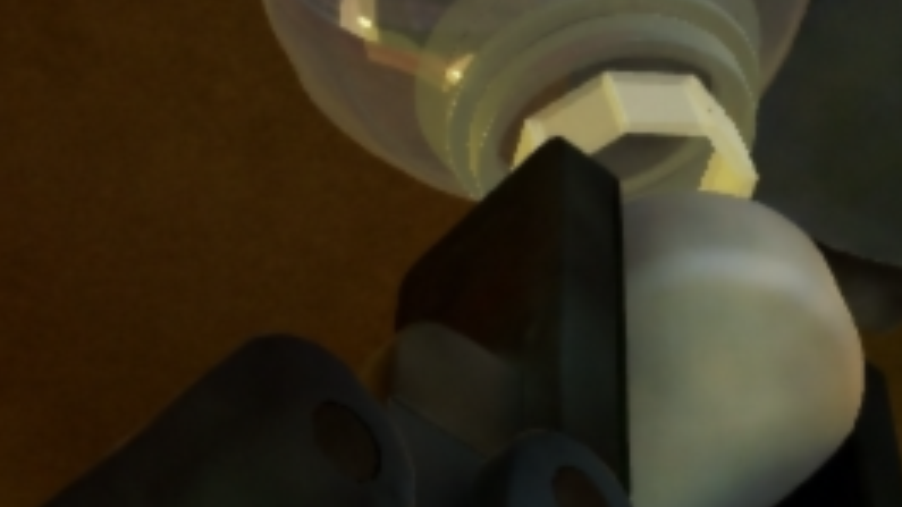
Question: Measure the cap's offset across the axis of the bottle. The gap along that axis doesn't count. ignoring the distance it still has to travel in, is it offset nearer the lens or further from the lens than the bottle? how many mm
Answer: nearer the lens, 4.0 mm
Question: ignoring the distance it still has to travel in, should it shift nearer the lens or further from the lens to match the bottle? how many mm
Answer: further from the lens, 4.0 mm
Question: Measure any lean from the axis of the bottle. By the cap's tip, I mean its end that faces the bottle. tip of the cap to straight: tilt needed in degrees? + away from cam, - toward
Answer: -15°
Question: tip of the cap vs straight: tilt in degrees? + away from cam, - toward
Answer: +15°
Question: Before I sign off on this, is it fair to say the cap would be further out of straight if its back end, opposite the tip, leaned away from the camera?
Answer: No
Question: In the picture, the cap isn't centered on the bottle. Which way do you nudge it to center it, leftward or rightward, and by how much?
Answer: Rightward, 0.8 mm
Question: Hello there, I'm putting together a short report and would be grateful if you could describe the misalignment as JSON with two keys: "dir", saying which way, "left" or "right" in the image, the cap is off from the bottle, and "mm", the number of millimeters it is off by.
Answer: {"dir": "left", "mm": 0.8}
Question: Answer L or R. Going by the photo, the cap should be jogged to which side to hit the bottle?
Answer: R
